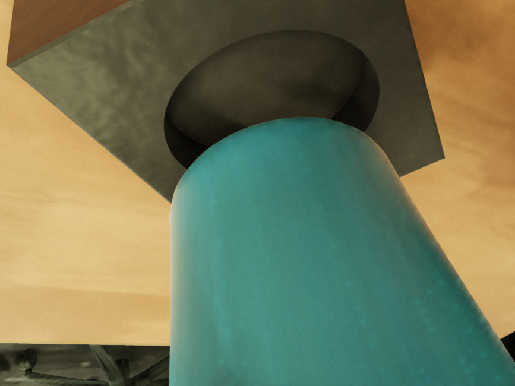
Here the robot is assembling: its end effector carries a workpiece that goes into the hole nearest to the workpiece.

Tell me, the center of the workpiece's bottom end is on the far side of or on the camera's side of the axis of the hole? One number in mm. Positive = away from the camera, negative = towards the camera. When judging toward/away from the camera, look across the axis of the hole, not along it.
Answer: 4
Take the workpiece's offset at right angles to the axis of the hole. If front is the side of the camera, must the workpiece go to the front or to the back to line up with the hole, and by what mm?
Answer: To the front, 4 mm.
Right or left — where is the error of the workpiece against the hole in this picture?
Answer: Left
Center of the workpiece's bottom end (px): (277, 181)
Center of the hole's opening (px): (275, 119)
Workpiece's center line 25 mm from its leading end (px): (299, 260)
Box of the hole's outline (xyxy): [163, 29, 379, 186]
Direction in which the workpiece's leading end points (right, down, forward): [-0.23, -0.76, 0.60]
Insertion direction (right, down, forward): [-0.24, -0.76, 0.61]
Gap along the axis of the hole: 19 mm
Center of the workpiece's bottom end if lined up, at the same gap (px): (290, 169)
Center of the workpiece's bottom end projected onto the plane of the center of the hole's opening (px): (263, 132)
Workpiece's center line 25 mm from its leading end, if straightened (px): (300, 260)
